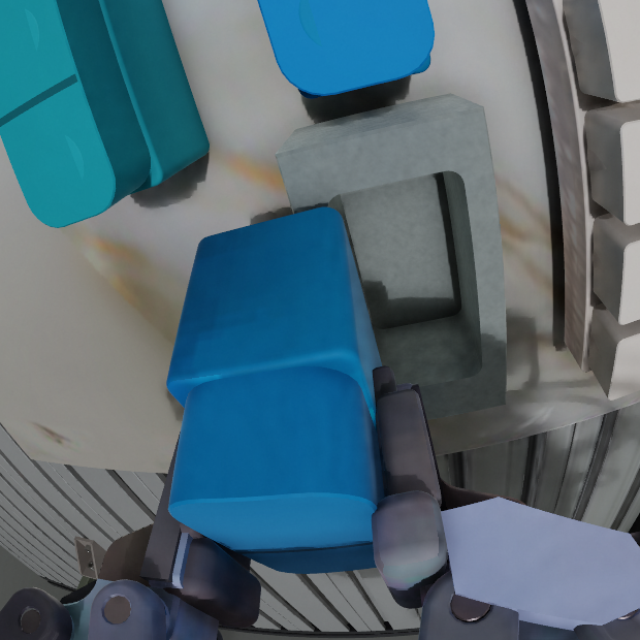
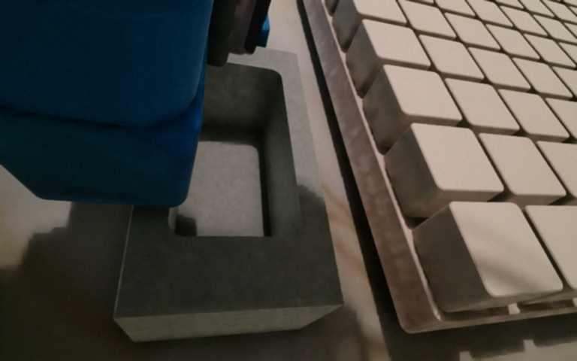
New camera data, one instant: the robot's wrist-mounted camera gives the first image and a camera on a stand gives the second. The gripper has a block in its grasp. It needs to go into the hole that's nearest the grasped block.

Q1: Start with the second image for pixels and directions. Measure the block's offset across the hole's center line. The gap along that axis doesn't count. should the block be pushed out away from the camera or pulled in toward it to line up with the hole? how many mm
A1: pulled in toward the camera, 6.2 mm
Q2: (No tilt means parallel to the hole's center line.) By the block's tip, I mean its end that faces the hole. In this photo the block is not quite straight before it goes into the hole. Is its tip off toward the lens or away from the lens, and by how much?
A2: Away from the lens, 13.7°
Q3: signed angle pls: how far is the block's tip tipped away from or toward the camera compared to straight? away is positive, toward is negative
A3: +13.7°
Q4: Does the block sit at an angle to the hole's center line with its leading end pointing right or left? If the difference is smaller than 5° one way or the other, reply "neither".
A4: neither
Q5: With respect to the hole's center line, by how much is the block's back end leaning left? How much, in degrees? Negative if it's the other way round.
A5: -3.6
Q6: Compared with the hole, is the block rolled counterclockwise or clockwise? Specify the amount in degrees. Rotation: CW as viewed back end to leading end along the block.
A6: 0.5° clockwise
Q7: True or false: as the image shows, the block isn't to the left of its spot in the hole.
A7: False
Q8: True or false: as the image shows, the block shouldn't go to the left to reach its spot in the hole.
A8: True
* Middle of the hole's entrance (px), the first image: [415, 298]
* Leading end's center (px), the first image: [304, 322]
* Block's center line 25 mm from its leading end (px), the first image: [306, 406]
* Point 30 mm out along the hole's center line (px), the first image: [430, 373]
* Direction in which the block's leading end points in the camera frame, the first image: [-0.01, -0.60, 0.80]
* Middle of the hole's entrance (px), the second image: [236, 134]
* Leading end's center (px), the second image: [131, 85]
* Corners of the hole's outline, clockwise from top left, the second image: [184, 55], [280, 70], [304, 236], [166, 235]
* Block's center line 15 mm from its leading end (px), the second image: [126, 45]
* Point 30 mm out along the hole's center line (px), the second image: [255, 48]
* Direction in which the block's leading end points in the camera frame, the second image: [-0.35, 0.32, 0.88]
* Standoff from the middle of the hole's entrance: 9.5 mm
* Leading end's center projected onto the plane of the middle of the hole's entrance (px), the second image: [135, 111]
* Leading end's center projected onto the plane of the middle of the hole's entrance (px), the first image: [308, 302]
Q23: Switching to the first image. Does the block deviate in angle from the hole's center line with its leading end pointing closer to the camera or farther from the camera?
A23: Closer
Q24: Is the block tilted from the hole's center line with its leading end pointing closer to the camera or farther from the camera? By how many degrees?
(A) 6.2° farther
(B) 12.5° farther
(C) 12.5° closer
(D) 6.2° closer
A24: C
